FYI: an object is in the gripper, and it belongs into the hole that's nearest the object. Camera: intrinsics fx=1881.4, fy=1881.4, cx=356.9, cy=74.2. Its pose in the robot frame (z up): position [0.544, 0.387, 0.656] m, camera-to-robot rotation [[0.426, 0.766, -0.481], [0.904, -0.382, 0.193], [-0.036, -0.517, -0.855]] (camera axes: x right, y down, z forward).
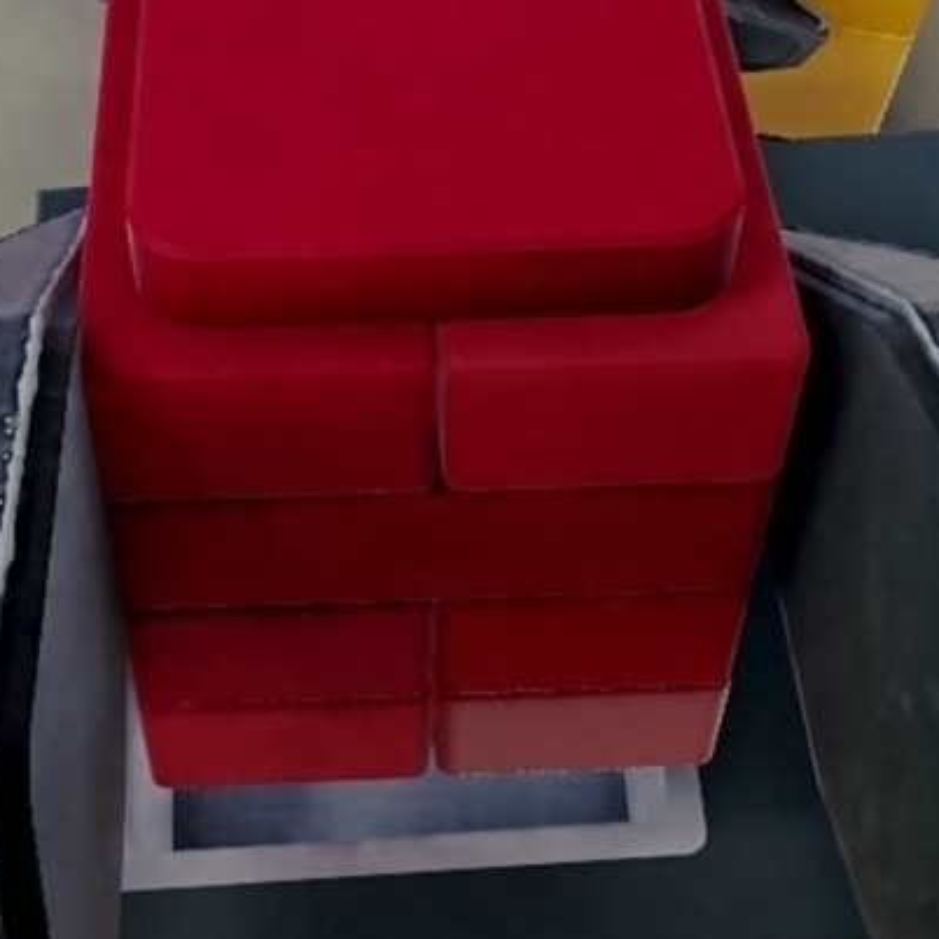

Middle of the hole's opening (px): (382, 570)
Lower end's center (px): (416, 537)
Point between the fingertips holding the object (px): (409, 292)
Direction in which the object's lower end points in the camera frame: [0.01, 0.72, 0.69]
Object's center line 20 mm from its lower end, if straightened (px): (413, 423)
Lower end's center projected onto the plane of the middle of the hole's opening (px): (417, 568)
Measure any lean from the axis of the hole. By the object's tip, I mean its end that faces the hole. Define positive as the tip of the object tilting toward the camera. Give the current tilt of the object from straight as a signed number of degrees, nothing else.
15
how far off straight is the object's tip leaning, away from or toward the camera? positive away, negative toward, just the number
-15°
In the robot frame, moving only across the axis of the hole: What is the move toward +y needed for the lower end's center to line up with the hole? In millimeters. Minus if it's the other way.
-2.1
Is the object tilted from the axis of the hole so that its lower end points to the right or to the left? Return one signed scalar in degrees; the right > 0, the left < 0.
-2
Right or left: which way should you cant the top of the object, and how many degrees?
Left, 2 degrees
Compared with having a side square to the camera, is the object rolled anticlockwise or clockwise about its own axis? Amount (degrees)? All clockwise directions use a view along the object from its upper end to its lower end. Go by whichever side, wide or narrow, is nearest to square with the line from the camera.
4° anticlockwise
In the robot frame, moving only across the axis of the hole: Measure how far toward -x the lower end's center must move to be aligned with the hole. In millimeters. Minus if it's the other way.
0.9
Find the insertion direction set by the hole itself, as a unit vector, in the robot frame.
[0.00, 0.00, -1.00]
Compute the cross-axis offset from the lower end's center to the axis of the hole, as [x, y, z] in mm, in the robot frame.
[-0.9, -2.1, 0.0]
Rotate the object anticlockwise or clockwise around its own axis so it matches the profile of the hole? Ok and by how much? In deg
1° anticlockwise
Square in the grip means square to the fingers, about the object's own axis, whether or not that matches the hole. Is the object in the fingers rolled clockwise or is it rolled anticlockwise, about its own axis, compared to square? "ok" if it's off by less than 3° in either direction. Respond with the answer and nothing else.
ok
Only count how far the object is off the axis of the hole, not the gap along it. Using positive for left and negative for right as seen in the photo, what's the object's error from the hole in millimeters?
-2.3 mm
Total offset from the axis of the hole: 2.3 mm
